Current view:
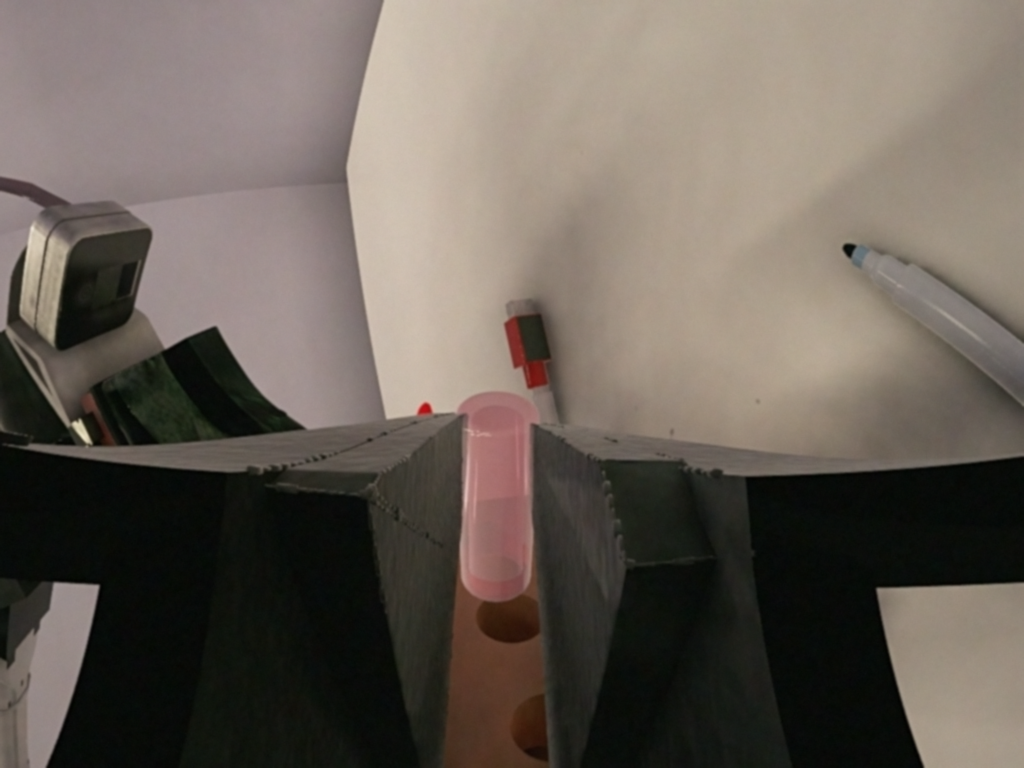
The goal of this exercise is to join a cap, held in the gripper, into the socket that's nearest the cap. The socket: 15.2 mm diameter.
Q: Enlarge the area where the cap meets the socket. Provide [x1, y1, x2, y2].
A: [230, 310, 680, 760]
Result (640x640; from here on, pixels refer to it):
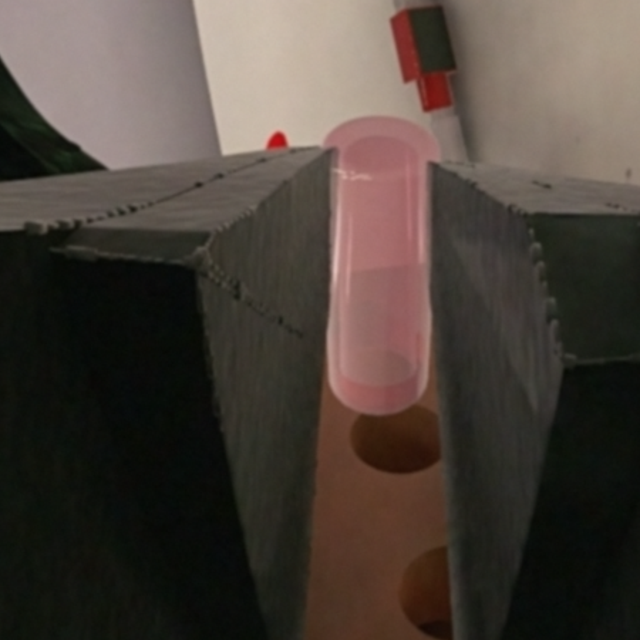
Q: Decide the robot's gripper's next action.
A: Swing the cap's back end 7 degrees farther from the camera, pivoting on its leading end. Move the cap 3 mm right. Then slide it straight in.
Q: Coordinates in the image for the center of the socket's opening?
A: [399, 436]
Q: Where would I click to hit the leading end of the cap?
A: [378, 376]
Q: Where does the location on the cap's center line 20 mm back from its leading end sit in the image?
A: [379, 273]
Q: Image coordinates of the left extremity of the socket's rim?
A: [349, 434]
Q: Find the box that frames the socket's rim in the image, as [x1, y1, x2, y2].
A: [349, 402, 449, 474]
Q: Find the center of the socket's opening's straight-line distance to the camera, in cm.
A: 10.9 cm
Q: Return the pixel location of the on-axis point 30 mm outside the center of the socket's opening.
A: [406, 279]
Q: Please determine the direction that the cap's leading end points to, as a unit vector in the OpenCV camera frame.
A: [-0.03, 0.88, 0.48]
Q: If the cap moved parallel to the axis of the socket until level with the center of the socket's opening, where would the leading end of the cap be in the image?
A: [377, 436]
